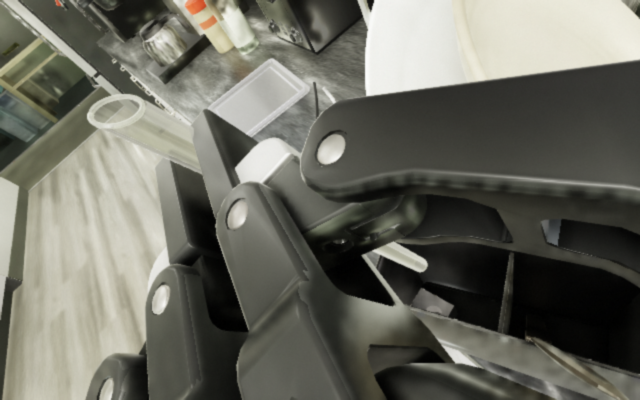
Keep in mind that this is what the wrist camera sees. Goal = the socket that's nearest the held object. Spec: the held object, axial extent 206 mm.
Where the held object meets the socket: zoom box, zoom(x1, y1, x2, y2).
zoom(360, 220, 510, 370)
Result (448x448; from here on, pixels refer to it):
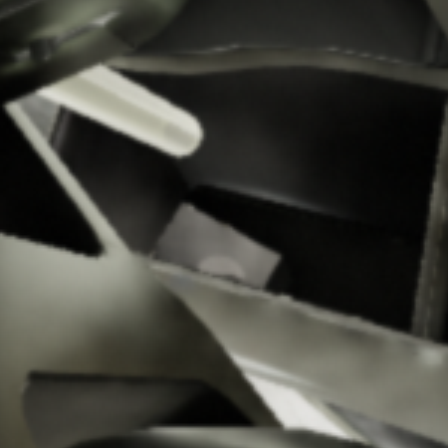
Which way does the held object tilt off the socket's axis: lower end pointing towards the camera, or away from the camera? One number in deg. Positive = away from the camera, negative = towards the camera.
8.3
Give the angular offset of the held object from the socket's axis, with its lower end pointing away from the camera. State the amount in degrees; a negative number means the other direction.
8.3
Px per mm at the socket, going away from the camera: 3.5
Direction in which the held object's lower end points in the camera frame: [0.57, 0.32, 0.76]
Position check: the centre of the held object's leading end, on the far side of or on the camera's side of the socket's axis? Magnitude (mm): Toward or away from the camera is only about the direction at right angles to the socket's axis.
Far side, 3.2 mm
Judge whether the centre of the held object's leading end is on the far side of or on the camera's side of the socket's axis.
Far side
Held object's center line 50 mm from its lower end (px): (96, 92)
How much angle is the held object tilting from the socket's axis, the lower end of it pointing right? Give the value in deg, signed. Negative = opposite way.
12.6
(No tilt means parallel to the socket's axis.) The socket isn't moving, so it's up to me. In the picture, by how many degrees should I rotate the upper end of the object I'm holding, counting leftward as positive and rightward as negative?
-12.6°
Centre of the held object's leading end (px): (179, 134)
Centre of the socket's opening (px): (219, 278)
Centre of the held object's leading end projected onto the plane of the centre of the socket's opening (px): (242, 255)
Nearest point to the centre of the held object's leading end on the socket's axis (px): (149, 164)
